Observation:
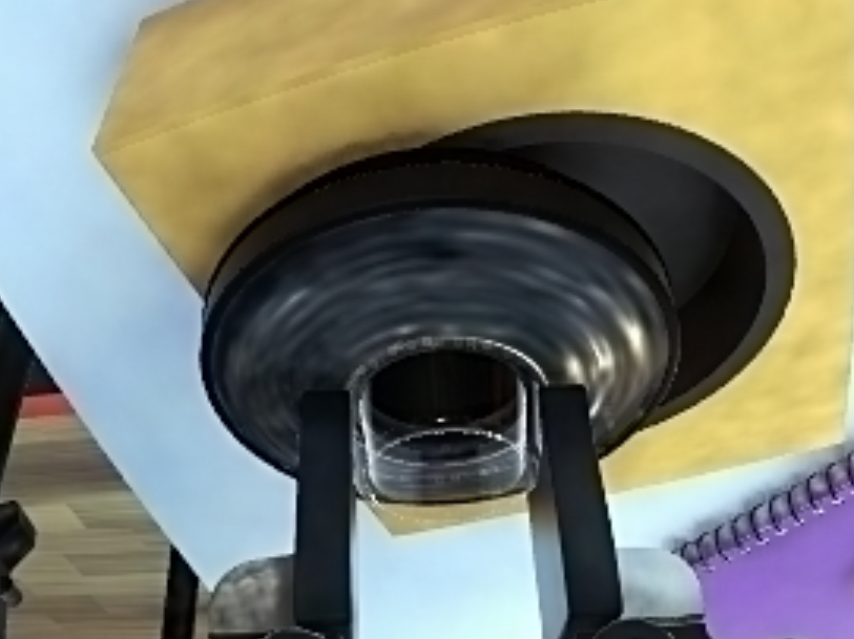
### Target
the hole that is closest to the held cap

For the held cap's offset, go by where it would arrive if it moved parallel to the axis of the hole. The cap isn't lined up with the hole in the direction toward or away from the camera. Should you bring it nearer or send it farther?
Farther

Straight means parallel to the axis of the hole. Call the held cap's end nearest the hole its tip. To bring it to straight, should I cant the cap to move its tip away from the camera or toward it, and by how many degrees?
Tip toward the camera, 2°

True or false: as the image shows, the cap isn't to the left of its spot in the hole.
False

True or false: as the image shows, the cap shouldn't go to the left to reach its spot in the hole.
True
